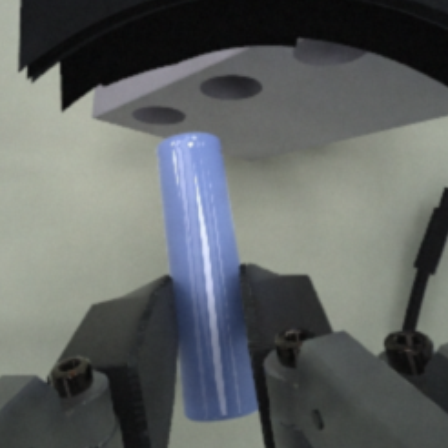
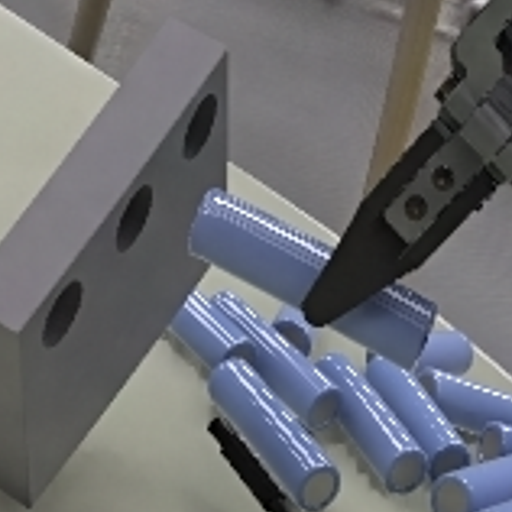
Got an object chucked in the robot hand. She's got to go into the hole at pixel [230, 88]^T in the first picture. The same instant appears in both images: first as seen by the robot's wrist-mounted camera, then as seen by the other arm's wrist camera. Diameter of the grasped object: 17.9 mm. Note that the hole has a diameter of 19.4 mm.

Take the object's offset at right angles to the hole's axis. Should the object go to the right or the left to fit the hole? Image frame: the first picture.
It should go to the right.

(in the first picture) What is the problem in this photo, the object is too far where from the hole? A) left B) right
A

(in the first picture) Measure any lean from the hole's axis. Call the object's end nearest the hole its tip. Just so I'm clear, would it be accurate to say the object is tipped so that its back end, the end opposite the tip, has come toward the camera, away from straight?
Yes

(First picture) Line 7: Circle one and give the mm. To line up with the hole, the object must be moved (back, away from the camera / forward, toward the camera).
Back, away from the camera, 11 mm

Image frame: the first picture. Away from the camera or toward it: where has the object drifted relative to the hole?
Toward it

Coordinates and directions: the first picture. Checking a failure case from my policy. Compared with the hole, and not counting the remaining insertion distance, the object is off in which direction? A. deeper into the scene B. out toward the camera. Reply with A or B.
B

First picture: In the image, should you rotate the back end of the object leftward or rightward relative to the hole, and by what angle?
Leftward, 9°

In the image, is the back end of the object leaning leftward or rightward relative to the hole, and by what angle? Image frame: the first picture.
Rightward, 9°

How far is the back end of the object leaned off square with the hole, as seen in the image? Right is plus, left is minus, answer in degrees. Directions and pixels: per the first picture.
9°
